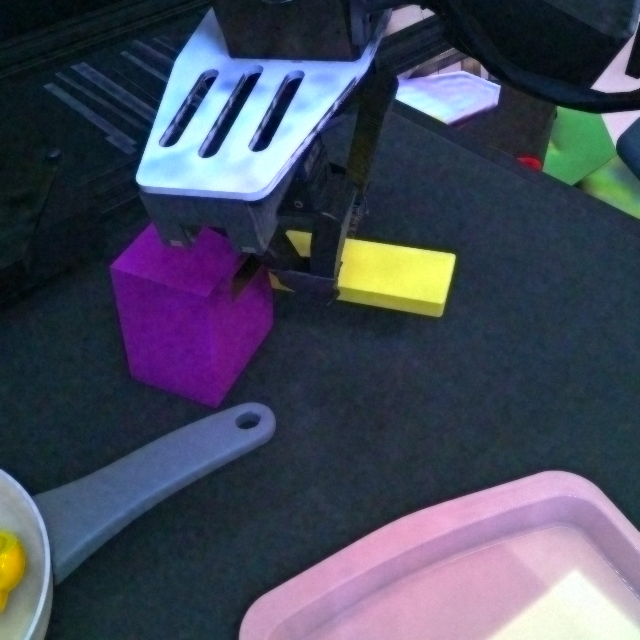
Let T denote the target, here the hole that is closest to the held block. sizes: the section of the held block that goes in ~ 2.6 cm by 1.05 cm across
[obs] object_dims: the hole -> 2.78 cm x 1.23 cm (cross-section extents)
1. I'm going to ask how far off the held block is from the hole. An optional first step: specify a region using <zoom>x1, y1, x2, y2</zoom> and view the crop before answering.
<zoom>170, 100, 540, 470</zoom>
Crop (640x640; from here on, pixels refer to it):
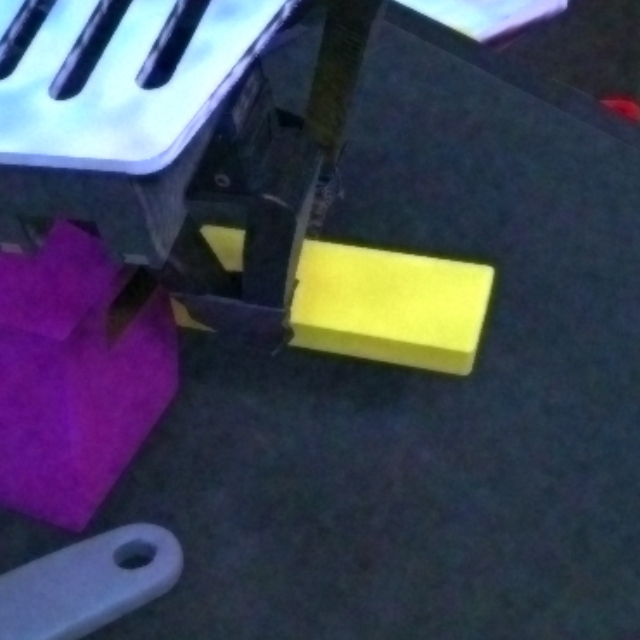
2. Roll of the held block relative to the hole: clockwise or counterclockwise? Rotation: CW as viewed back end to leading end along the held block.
counterclockwise
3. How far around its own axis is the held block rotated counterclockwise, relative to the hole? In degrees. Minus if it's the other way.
12
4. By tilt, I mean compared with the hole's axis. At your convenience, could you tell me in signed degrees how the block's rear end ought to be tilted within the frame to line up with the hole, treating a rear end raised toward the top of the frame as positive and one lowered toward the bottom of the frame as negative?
-7°
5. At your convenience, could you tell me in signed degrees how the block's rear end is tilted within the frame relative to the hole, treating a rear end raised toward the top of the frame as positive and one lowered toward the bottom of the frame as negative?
+7°
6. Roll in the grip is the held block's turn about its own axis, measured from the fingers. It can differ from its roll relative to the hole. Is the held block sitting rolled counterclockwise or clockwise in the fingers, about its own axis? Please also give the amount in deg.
3° counterclockwise
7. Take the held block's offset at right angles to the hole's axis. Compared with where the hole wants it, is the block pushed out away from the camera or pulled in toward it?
Pushed out
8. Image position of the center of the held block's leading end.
[187, 273]
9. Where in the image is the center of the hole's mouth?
[136, 293]
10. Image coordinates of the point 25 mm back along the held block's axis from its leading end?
[280, 288]
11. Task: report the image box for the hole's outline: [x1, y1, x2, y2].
[108, 240, 162, 347]
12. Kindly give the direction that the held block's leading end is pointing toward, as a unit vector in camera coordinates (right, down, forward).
[-0.94, -0.17, 0.29]
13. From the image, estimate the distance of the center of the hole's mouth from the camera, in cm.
36.0 cm
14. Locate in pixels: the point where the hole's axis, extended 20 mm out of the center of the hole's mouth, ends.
[211, 316]
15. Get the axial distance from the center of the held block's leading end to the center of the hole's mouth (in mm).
4.1
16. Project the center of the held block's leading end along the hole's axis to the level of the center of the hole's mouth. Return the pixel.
[172, 269]
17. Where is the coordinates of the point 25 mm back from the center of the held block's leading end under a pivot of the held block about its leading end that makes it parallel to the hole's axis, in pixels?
[278, 300]
